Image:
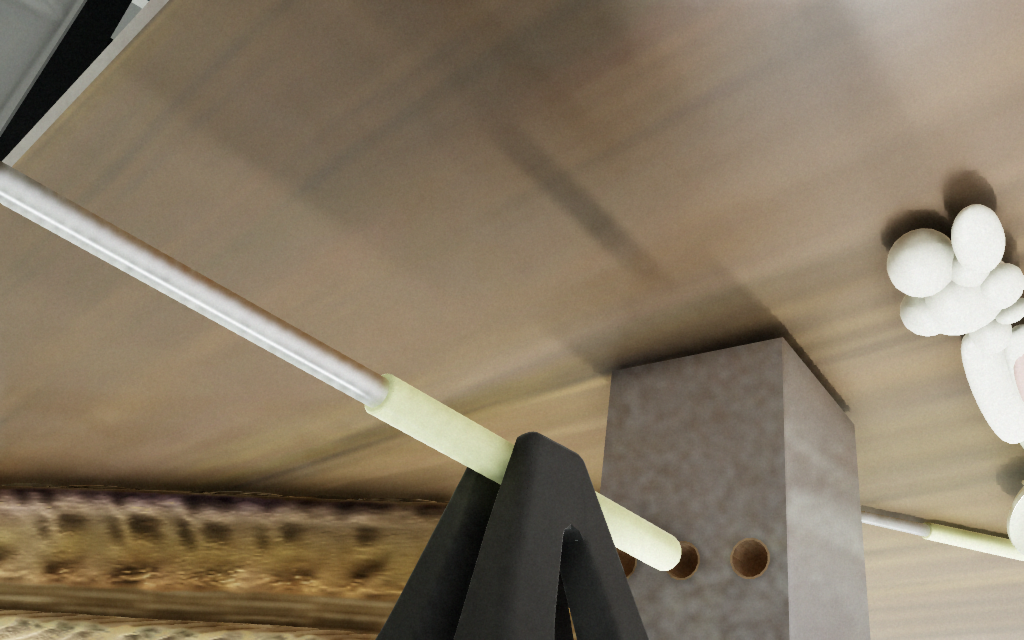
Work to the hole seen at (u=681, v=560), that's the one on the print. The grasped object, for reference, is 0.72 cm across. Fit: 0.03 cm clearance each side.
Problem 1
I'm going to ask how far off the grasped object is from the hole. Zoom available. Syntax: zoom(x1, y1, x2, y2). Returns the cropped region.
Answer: zoom(600, 440, 800, 640)
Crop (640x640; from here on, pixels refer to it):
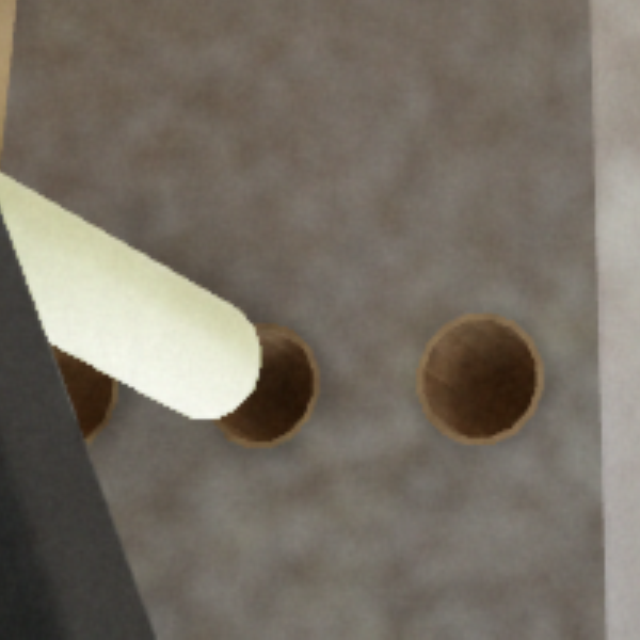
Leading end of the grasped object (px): (224, 369)
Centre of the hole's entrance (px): (261, 385)
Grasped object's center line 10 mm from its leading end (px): (140, 322)
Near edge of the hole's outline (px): (305, 412)
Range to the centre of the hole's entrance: 19.1 cm
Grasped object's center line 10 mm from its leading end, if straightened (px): (145, 320)
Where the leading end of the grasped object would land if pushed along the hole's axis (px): (371, 460)
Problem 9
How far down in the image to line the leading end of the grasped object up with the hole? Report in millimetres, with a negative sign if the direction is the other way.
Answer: -0.4
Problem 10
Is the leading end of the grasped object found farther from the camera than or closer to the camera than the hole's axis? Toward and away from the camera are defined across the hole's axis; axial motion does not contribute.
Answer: Closer
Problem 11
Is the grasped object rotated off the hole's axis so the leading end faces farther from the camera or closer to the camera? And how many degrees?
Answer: 1° closer
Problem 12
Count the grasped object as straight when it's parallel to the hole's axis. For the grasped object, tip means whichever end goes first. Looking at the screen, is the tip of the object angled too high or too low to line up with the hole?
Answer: Too high
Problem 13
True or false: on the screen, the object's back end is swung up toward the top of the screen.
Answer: False
